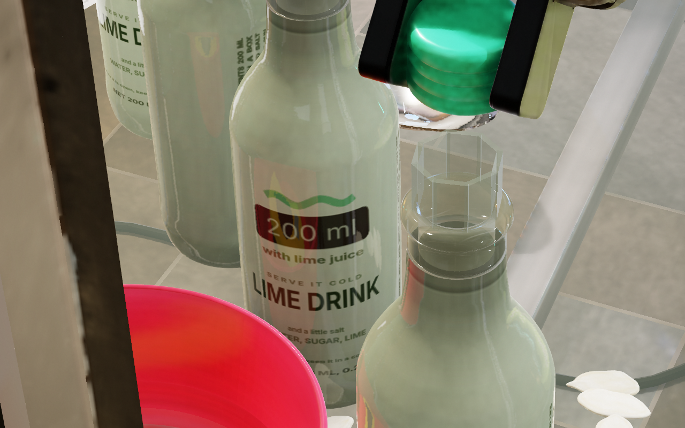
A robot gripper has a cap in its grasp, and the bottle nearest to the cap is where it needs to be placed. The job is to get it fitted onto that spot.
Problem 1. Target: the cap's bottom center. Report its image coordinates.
(465, 81)
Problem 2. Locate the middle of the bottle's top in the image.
(457, 157)
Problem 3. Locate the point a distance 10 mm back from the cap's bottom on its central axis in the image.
(466, 44)
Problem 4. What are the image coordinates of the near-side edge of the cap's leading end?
(464, 118)
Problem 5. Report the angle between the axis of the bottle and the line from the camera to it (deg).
52
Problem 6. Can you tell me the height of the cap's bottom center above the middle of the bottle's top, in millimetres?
13.0
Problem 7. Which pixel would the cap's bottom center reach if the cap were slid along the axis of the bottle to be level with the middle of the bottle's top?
(464, 128)
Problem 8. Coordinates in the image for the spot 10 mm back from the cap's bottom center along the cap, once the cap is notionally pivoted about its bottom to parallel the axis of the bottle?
(465, 43)
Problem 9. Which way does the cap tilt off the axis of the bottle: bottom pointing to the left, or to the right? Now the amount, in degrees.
1 degree left
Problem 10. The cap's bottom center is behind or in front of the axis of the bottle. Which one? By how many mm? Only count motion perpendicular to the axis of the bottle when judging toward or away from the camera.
10.5 mm behind
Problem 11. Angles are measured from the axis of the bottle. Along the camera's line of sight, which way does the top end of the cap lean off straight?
Toward the camera
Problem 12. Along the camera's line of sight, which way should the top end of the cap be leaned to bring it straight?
Away from the camera
